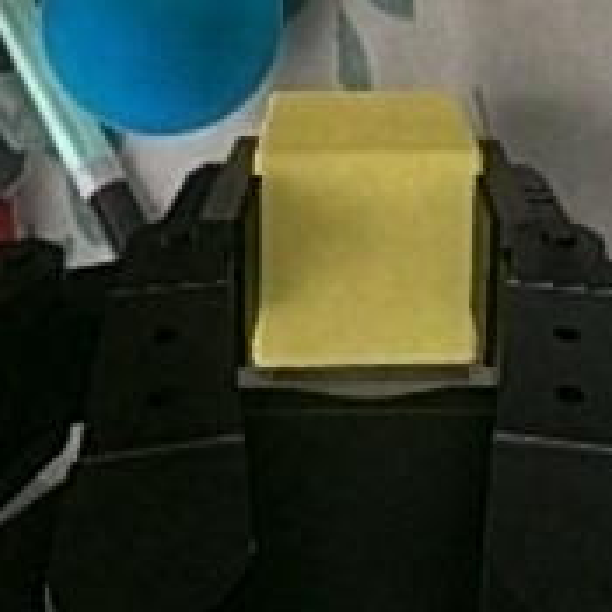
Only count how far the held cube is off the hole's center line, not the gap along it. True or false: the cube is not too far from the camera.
True
